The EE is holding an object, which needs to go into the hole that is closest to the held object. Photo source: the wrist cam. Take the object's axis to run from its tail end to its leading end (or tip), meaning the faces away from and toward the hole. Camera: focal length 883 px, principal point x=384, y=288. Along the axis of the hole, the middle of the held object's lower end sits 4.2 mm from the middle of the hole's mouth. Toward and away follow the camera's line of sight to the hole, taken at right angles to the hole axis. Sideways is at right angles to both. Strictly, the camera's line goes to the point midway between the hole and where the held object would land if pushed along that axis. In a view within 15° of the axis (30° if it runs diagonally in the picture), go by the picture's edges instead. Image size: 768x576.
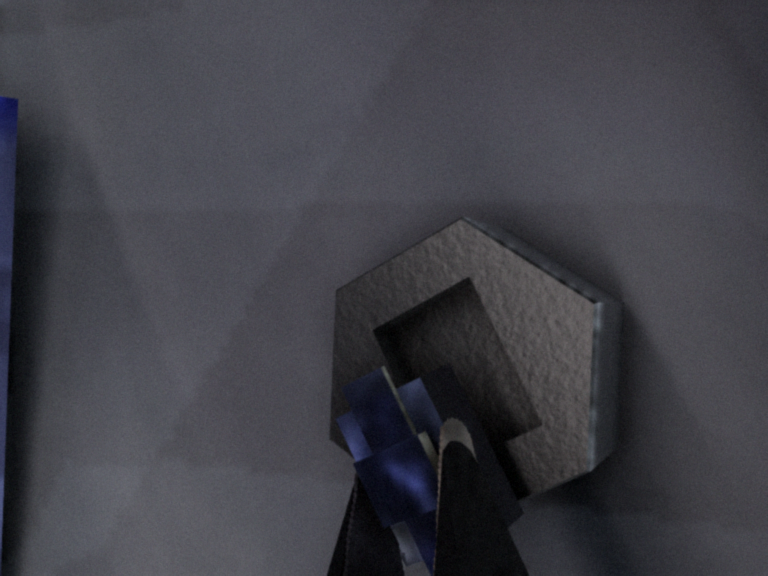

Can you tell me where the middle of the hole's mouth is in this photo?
x=453, y=375
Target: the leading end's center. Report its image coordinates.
x=441, y=455
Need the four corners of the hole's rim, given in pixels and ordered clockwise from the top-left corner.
x=372, y=330, x=469, y=276, x=542, y=424, x=438, y=473
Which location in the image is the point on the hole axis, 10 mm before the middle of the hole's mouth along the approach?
x=432, y=380
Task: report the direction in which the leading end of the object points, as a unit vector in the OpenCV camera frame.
[0.56, -0.18, 0.81]
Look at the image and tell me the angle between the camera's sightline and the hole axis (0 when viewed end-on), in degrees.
20°
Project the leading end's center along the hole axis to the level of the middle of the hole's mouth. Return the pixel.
x=450, y=451
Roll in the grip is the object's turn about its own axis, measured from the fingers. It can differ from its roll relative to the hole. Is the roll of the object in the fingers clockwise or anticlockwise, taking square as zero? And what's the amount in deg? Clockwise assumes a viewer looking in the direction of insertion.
Clockwise, 1°
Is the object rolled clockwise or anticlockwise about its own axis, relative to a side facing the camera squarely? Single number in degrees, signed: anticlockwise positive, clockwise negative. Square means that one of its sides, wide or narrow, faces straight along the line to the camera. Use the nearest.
-9
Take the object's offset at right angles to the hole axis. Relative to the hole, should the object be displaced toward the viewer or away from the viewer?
Toward the viewer
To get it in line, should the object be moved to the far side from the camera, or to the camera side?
To the camera side, 5.0 mm.
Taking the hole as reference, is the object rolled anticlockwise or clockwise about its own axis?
Clockwise
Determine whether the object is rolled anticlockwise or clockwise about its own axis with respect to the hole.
Clockwise
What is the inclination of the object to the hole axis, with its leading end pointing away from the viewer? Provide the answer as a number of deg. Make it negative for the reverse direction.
-14
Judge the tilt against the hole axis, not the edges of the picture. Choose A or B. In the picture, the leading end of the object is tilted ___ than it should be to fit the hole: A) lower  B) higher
B
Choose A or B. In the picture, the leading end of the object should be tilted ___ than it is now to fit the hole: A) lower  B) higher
A
